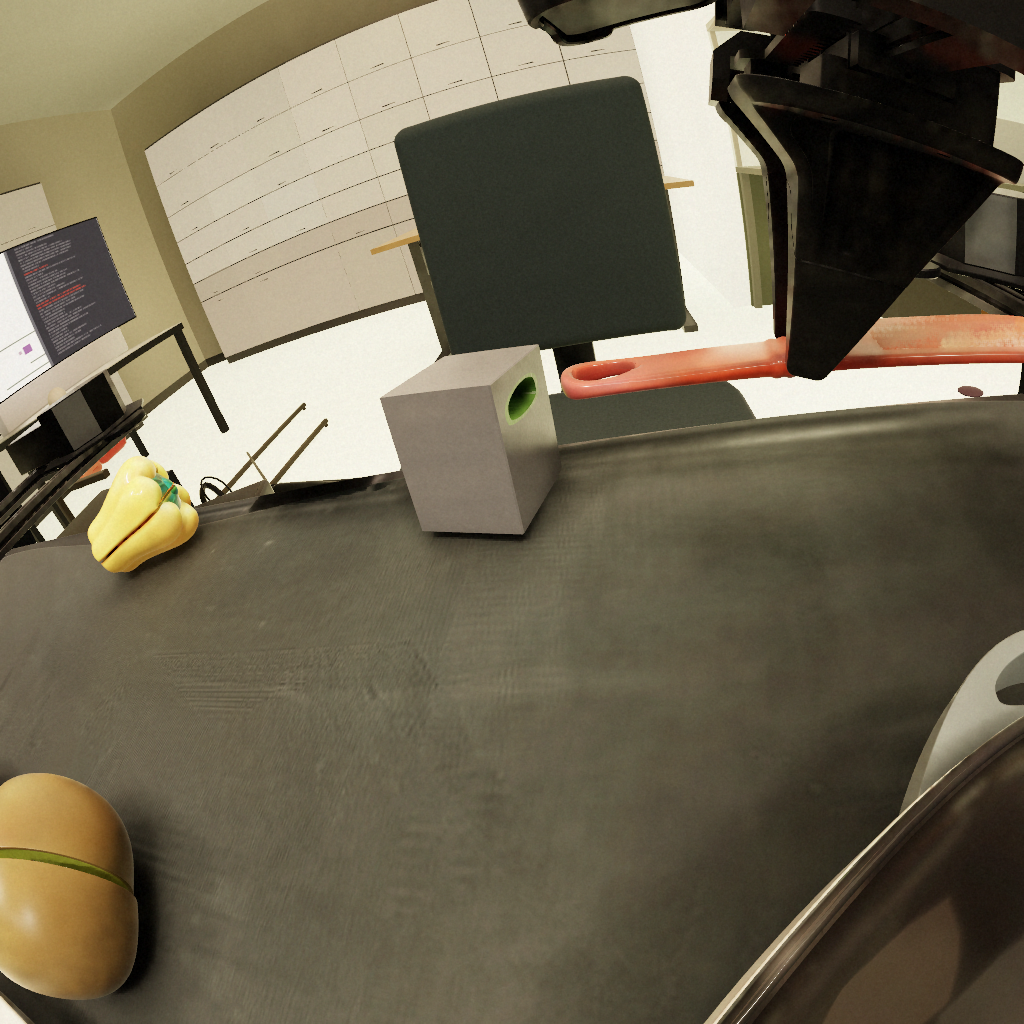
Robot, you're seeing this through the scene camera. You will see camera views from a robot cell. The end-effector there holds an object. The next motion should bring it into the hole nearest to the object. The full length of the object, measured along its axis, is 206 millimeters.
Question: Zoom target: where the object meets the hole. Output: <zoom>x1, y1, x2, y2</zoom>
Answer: <zoom>380, 140, 830, 590</zoom>
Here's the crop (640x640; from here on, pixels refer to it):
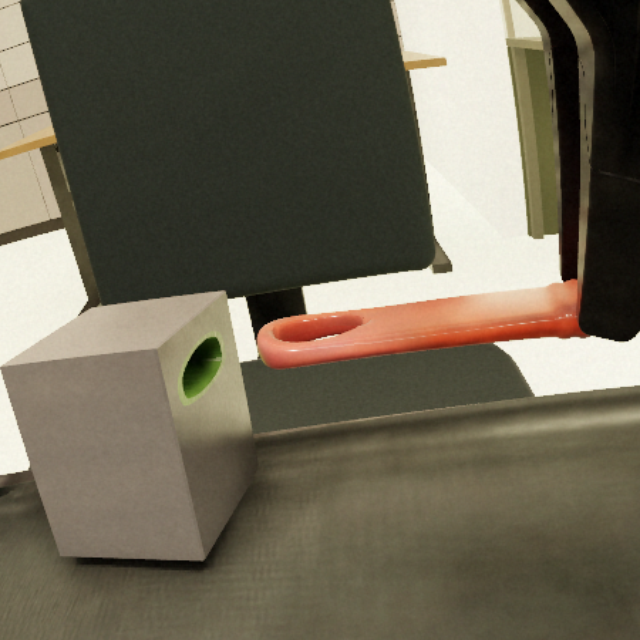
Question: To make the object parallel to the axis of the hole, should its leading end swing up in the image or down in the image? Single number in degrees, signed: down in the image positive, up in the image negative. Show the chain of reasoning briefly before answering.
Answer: Leading end at (259, 346)
50 mm back along its center line: (486, 313)
If it were straight, that would be at (488, 334)
The difference has a component of 21.3 px up in the image
At about 4.82 px/mm, that's 21.3 / 4.82 = 4.4 mm
Its tail end leans asin(4.4 / 50) = 5° that way, so its leading end points down in the image
Answer: -5
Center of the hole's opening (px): (202, 365)
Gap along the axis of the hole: 14.6 mm
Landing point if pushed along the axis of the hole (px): (199, 350)
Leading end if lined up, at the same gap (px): (263, 361)
